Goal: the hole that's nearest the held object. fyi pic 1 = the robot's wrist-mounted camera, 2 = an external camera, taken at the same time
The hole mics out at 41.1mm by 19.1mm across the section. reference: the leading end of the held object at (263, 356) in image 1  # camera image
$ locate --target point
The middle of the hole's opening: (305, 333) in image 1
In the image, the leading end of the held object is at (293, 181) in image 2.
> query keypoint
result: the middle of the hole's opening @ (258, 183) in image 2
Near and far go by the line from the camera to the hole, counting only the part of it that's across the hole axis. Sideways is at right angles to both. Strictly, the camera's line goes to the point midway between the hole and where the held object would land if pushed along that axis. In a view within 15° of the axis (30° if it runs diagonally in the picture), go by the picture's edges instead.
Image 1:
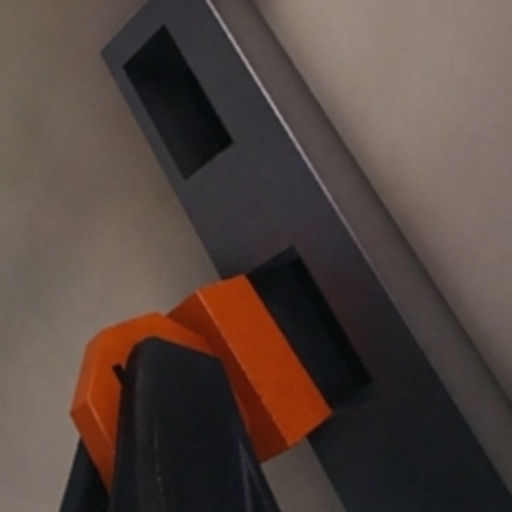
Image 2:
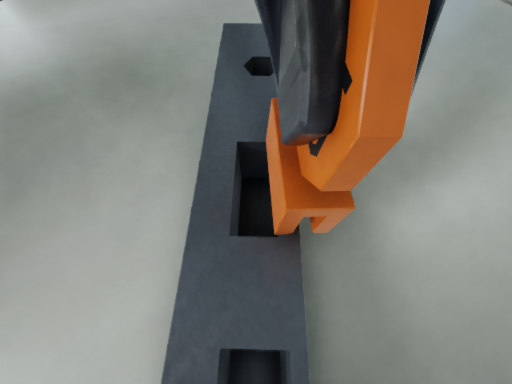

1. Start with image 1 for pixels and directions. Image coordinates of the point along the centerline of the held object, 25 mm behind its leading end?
(206, 387)

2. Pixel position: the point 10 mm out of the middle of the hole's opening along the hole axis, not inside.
(287, 343)

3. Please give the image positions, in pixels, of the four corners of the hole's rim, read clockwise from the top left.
(238, 279), (293, 244), (381, 396), (317, 424)

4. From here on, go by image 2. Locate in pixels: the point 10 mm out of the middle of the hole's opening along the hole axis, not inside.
(258, 169)

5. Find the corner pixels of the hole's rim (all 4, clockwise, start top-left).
(237, 141), (282, 142), (285, 237), (229, 235)

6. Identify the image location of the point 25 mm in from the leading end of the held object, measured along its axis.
(312, 135)

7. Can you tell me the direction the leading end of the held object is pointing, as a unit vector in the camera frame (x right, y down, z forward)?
[-0.06, 0.46, 0.89]

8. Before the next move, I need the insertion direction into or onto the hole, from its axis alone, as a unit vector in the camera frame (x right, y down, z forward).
[0.00, 0.46, 0.89]

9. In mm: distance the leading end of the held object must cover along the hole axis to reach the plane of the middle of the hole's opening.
2.2 mm

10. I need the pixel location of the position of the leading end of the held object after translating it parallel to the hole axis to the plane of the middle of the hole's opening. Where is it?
(292, 184)

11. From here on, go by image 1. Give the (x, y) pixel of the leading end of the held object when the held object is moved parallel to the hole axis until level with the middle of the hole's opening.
(266, 354)

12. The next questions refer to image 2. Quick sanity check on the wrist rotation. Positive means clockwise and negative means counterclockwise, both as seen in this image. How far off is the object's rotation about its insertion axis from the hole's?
-4°

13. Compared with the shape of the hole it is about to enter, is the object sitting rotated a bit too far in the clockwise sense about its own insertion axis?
No

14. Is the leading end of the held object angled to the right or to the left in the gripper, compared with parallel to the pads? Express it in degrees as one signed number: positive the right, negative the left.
0

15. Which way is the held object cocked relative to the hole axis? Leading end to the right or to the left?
Left

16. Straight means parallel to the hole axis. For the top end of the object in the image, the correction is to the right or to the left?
left

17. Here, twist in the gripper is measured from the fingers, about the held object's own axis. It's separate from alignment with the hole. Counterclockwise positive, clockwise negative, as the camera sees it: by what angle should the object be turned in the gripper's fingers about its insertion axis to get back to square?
-3°

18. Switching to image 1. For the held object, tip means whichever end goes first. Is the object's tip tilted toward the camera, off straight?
Yes.

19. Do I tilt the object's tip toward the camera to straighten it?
No.

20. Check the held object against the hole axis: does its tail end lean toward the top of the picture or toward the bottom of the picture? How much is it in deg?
0°
